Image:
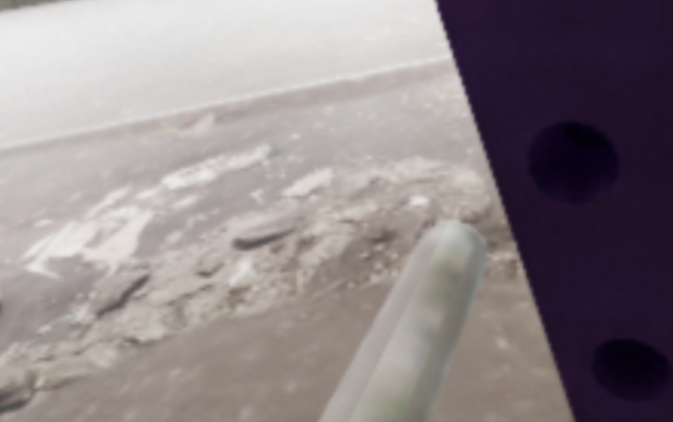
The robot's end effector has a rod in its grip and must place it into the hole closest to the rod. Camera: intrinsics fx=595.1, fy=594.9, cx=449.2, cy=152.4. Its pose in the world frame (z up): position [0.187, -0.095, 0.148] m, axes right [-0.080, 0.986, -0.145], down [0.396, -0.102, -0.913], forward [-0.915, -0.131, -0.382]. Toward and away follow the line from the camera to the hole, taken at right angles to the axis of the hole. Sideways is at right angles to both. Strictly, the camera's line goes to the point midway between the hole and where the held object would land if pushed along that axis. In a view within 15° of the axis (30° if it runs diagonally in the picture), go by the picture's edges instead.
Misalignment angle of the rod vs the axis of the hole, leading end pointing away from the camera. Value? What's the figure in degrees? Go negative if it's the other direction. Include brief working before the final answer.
Leading end at (459, 239)
10 mm back along its center line: (430, 305)
If it were straight, that would be at (421, 297)
The difference has a component of 3.8 px away from the camera
At about 7.77 px/mm, that's 3.8 / 7.77 = 0.5 mm
Its rear end leans asin(0.5 / 10) = 3° that way, so its leading end points towards the camera
=> -3
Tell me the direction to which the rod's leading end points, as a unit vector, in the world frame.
[-0.97, 0.22, 0.10]
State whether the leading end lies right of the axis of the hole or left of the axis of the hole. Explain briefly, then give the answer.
Leading end at (459, 239), hole at (571, 163)
Gap along the axis ≈ 23.9 mm
Pushed straight in, it lands at (518, 149)
Its miss has a component of 53.4 px left
Scale that way ≈ 7.29 px/mm
Offset = 53.4 / 7.29 = 7.3 mm
=> left
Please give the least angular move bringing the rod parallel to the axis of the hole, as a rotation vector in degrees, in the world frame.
[-2, -5, -4]
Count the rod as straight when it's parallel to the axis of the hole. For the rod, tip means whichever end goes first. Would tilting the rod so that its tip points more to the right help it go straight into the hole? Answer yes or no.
yes
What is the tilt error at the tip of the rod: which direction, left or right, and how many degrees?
Left, 6°
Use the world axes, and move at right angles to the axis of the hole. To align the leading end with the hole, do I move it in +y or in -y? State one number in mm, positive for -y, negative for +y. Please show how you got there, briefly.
Move right ≈ 7.3 mm, along [0.25, 0.82, -0.51]
Move away from the camera ≈ -1.9 mm, along [-0.15, -0.49, -0.86]
y: 7.3 × 0.82 + -1.9 × -0.49 = 6.9 mm
=> -6.9
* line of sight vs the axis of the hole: 28°
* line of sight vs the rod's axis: 42°
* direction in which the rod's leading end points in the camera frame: [0.28, -0.50, 0.82]
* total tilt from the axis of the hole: 7°
